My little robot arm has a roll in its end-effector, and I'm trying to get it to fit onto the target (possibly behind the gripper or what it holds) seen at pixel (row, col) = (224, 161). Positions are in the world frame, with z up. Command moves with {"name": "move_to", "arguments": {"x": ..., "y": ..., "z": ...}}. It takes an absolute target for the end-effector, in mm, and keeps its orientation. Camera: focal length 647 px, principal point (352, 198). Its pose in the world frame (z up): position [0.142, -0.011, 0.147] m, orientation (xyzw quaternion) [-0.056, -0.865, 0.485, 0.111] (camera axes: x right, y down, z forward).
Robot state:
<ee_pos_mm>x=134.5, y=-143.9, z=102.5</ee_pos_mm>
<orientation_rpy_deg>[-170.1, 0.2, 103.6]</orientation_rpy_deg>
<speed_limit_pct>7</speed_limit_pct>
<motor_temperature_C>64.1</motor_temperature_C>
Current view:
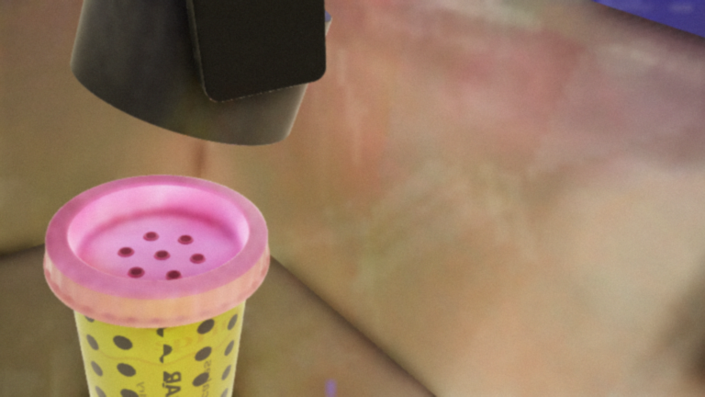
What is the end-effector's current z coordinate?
102.5

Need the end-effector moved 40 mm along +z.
{"name": "move_to", "arguments": {"x": 134.5, "y": -143.9, "z": 142.5}}

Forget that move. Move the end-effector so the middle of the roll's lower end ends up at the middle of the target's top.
{"name": "move_to", "arguments": {"x": 139.8, "y": -144.5, "z": 69.5}}
